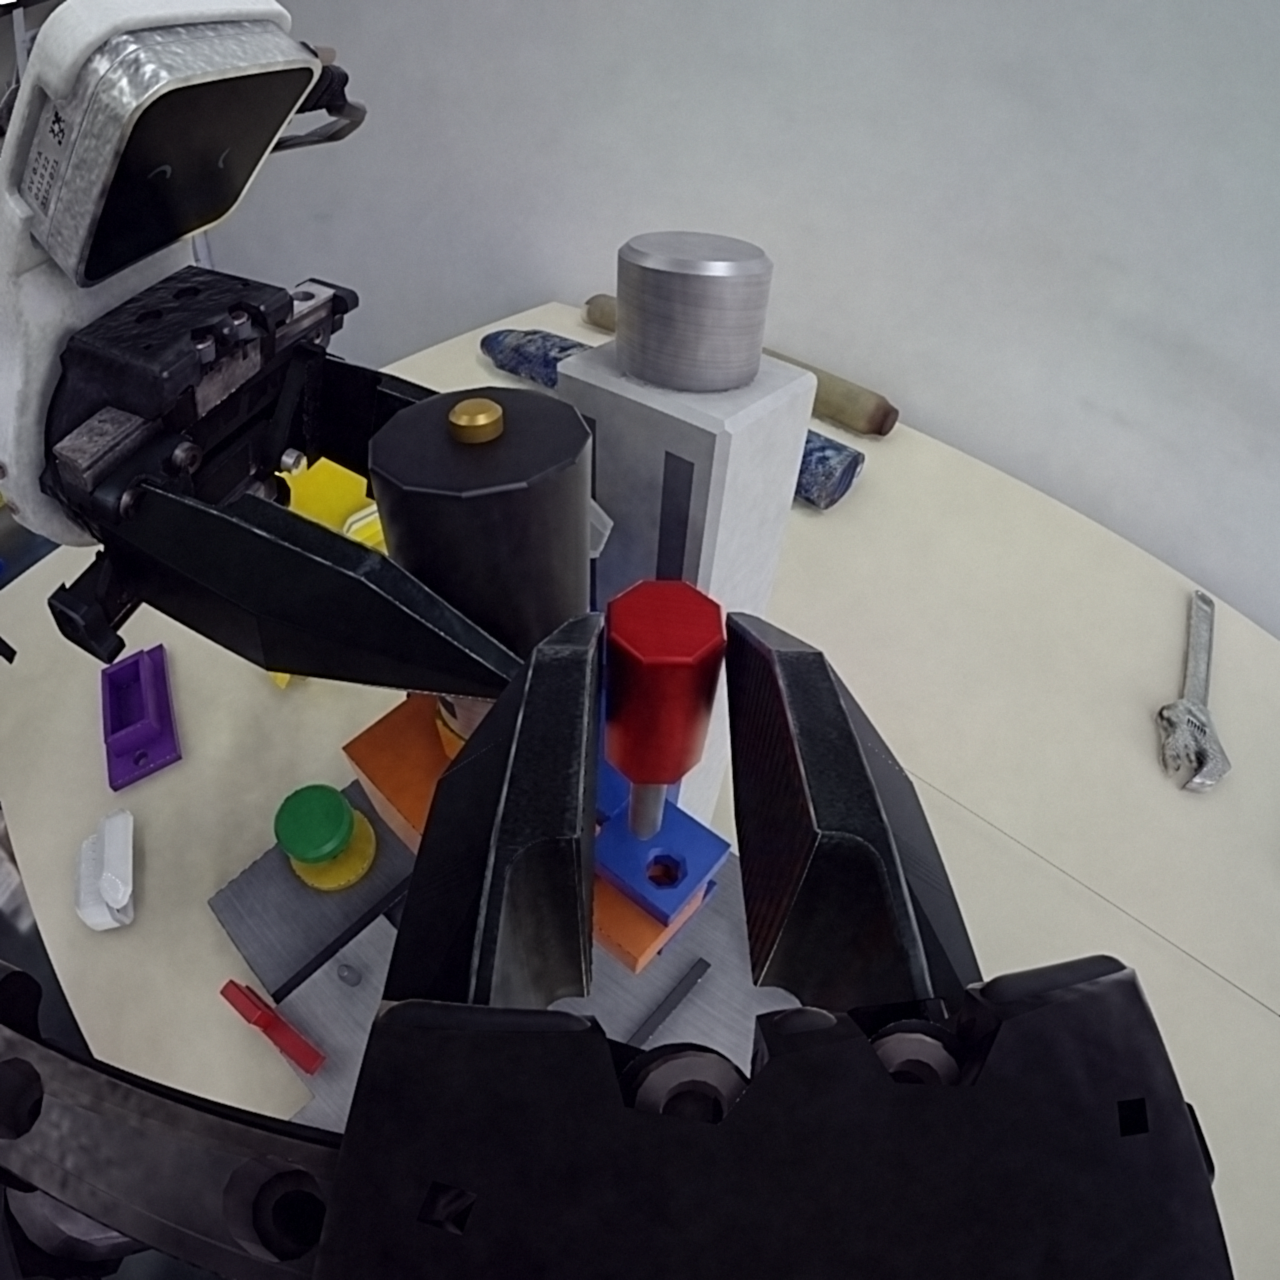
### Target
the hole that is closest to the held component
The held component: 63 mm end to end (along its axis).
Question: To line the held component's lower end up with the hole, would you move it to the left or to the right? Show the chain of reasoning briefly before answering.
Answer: Leading end at [643, 834], hole at [664, 868]
Gap along the axis ≈ 9.9 mm
Pushed straight in, it lands at [641, 854]
Its miss has a component of 24.8 px to the left
Scale that way ≈ 4.69 px/mm
Offset = 24.8 / 4.69 = 5.3 mm
Final answer: Right

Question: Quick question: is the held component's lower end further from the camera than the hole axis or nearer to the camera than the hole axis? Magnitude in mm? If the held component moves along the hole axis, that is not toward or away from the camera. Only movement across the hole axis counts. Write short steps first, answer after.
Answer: Leading end at [643, 834], hole at [664, 868]
Gap along the axis ≈ 9.9 mm
Pushed straight in, it lands at [641, 854]
Its miss has a component of 10.3 px further from the camera
Scale that way ≈ 4.22 px/mm
Offset = 10.3 / 4.22 = 2.4 mm
Final answer: 2.4 mm further

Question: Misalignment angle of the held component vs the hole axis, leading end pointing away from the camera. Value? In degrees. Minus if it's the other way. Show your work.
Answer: Leading end at [643, 834]
50 mm back along its center line: [659, 681]
If it were straight, that would be at [658, 677]
The difference has a component of 3.1 px nearer to the camera
At about 5.5 px/mm, that's 3.1 / 5.5 = 0.6 mm
Its top leans asin(0.6 / 50) = 1° that way, so its leading end points further from the camera
Final answer: 1

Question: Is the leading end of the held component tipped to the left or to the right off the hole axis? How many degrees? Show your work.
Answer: Leading end at [643, 834]
50 mm back along its center line: [659, 681]
If it were straight, that would be at [658, 677]
The difference has a component of 1.5 px to the right
At about 7.13 px/mm, that's 1.5 / 7.13 = 0.2 mm
Its top leans asin(0.2 / 50) = 0° that way
Final answer: 0°

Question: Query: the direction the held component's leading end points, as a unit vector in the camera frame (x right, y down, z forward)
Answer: [-0.04, 0.67, 0.74]
